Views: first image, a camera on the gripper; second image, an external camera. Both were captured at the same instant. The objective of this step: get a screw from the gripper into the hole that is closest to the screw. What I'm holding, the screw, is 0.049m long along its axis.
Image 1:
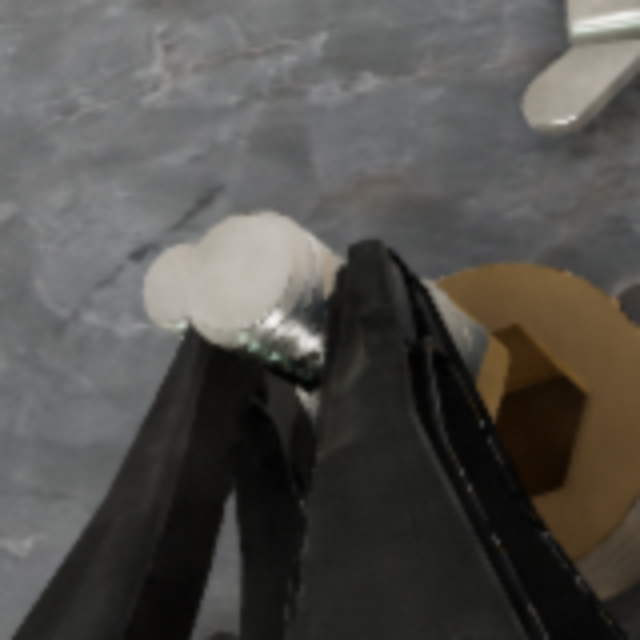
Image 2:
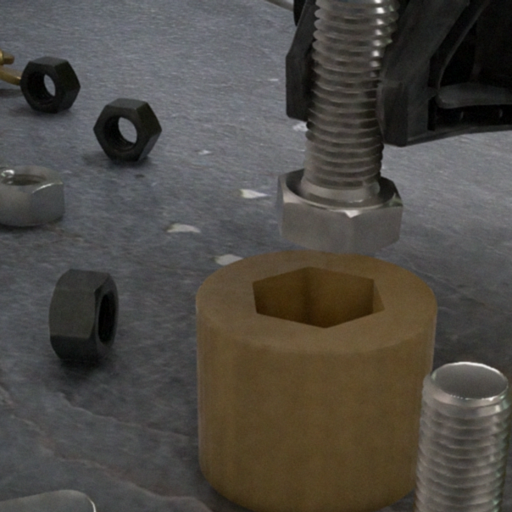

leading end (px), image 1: (423, 389)
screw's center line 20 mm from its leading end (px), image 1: (359, 349)

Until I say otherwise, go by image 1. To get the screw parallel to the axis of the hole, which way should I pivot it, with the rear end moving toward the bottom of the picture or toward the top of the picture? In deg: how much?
0 degrees
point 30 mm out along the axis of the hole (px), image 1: (423, 366)
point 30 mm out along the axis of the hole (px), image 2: (321, 162)
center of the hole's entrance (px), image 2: (317, 295)

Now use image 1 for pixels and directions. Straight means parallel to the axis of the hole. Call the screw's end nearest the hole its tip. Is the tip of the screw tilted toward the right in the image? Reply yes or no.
yes

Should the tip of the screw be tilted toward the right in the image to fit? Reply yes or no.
no
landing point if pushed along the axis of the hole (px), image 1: (460, 417)
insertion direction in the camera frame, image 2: [-0.05, 0.89, 0.44]
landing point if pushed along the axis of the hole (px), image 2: (333, 303)
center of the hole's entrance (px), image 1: (491, 420)

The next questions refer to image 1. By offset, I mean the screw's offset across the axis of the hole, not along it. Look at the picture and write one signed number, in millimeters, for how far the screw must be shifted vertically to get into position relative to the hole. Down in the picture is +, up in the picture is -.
+1.2 mm

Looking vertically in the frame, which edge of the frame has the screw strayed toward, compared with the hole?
The top edge
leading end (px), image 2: (336, 231)

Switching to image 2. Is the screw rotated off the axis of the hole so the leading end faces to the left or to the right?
left
